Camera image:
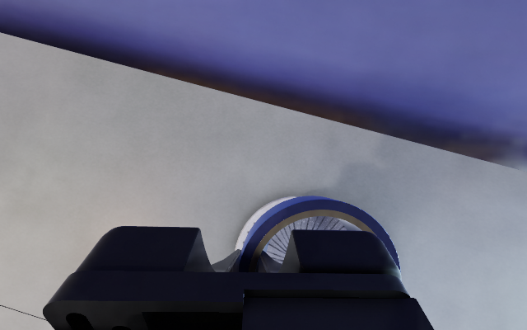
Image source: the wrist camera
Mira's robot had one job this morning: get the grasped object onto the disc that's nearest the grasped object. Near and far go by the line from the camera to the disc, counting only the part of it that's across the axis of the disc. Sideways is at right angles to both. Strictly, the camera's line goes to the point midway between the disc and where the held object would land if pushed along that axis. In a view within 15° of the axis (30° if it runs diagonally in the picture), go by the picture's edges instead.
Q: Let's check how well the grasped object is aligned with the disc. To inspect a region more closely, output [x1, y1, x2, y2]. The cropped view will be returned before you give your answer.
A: [180, 100, 410, 330]
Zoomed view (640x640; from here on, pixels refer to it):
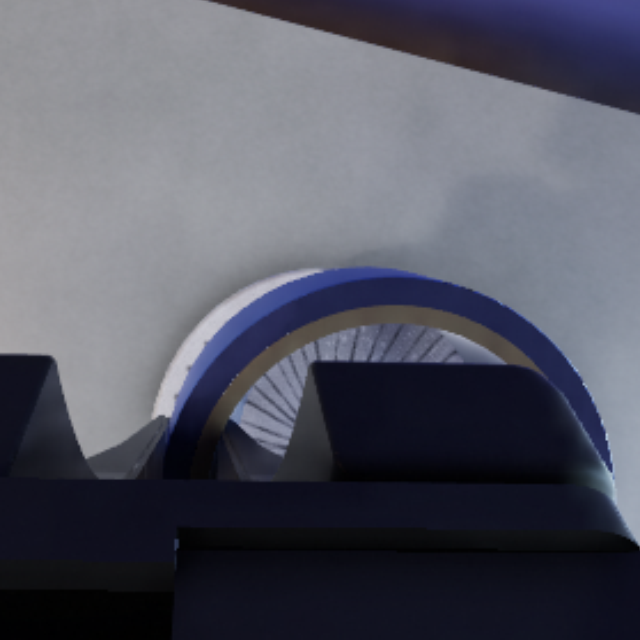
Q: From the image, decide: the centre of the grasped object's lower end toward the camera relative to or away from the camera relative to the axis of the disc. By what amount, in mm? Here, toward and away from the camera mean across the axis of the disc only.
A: Toward, 1.4 mm
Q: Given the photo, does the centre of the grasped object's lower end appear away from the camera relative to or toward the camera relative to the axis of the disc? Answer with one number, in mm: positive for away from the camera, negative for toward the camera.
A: -1.4
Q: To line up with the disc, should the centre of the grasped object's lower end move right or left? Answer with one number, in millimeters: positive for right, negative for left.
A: -6.7
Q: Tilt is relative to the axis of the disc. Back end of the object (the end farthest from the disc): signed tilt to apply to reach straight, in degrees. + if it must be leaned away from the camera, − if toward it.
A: -6°
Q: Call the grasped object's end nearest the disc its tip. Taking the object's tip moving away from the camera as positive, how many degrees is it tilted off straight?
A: -6°
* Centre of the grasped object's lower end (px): [363, 457]
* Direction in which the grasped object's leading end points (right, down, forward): [-0.06, 0.05, 1.00]
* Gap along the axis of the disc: 21.3 mm
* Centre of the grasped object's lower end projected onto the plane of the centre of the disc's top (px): [348, 436]
